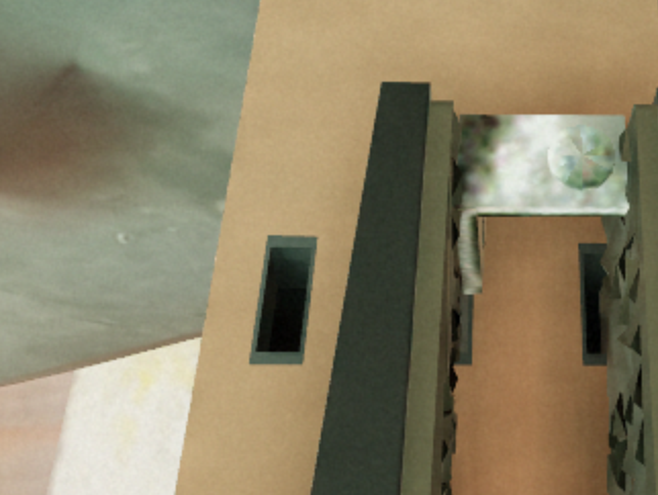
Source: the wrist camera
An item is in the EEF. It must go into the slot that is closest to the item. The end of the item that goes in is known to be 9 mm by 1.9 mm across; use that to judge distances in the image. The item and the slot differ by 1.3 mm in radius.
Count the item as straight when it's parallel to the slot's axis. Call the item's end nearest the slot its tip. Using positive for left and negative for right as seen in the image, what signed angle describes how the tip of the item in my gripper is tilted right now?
-7°
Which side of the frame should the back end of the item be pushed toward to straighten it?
Right
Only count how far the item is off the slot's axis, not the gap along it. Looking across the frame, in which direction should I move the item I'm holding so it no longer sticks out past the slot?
To the left.
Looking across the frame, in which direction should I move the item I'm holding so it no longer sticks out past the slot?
To the left.
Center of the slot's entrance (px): (448, 300)
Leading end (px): (475, 255)
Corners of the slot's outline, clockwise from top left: (431, 250), (470, 251), (467, 352), (426, 352)
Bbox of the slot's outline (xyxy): [426, 250, 470, 352]
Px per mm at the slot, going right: 8.8
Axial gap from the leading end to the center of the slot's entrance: 14 mm
